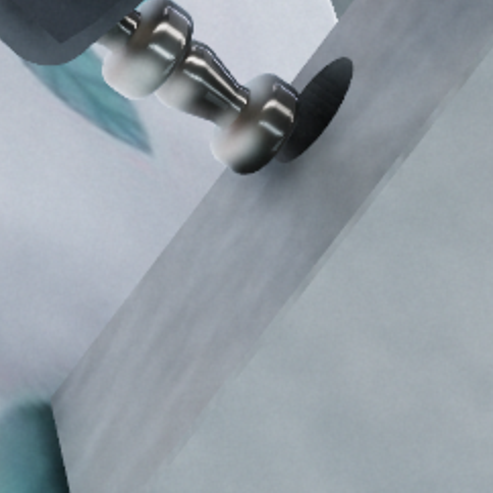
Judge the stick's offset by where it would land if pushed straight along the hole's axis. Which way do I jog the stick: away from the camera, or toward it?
toward
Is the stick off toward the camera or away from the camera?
away from the camera
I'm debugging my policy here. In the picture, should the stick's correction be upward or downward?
Upward
